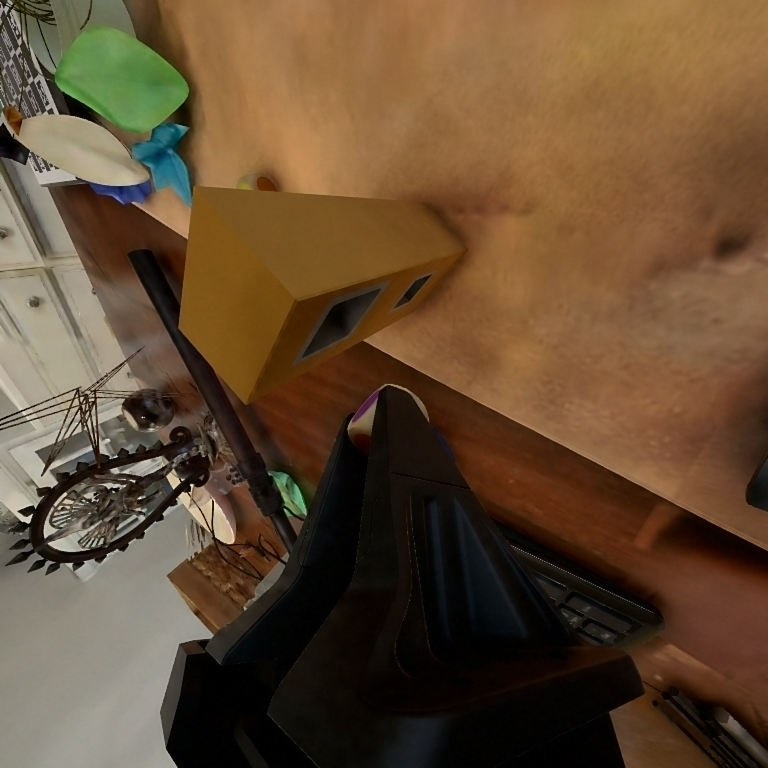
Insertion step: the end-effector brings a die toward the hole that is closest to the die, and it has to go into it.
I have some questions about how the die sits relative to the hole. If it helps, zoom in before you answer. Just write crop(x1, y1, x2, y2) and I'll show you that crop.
crop(200, 250, 450, 500)
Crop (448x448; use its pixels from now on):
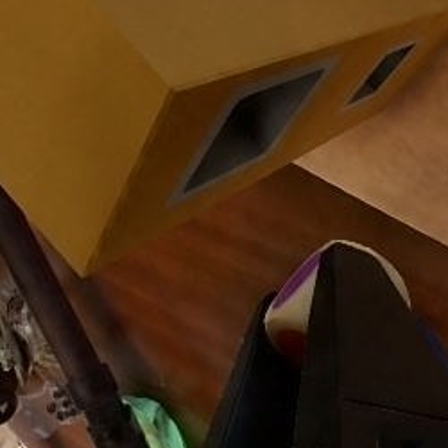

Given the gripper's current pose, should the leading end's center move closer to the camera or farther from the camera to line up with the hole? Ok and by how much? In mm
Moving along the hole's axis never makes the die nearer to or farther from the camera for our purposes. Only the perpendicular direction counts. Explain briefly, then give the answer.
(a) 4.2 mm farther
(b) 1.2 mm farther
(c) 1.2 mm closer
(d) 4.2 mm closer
Leading end at (297, 278), hole at (254, 130)
Gap along the axis ≈ 26.5 mm
Pushed straight in, it lands at (208, 179)
Its miss has a component of 6.0 px farther from the camera
Scale that way ≈ 1.44 px/mm
Offset = 6.0 / 1.44 = 4.2 mm
Answer: d

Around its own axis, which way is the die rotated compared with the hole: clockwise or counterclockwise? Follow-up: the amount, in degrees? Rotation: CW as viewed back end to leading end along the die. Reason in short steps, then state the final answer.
Across its leading end, its midline runs from (267, 319) to (324, 242)
Matched to the hole, that would run from (273, 315) to (318, 247)
So it's rolled about 14° counterclockwise
Answer: 14° counterclockwise

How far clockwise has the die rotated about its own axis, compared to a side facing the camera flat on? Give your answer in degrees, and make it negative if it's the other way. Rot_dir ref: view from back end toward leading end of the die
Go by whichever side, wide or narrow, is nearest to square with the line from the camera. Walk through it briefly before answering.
Across its leading end, its midline runs from (267, 319) to (324, 242)
Square to the camera, that would run from (262, 320) to (333, 238)
So it's rolled about 28° clockwise
Answer: 28

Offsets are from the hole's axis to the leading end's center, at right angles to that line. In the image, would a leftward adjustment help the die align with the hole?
No

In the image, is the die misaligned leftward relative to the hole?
Yes

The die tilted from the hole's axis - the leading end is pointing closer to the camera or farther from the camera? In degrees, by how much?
10° closer

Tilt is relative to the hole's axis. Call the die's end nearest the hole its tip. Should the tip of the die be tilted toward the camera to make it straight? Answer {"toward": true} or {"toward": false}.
{"toward": false}

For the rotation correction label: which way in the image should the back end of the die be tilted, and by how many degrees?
Left, 6°

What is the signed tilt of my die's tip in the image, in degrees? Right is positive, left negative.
-6°

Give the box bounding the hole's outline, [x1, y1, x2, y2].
[179, 66, 327, 195]

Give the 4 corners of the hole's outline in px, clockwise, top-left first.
(238, 98), (327, 66), (265, 152), (179, 195)
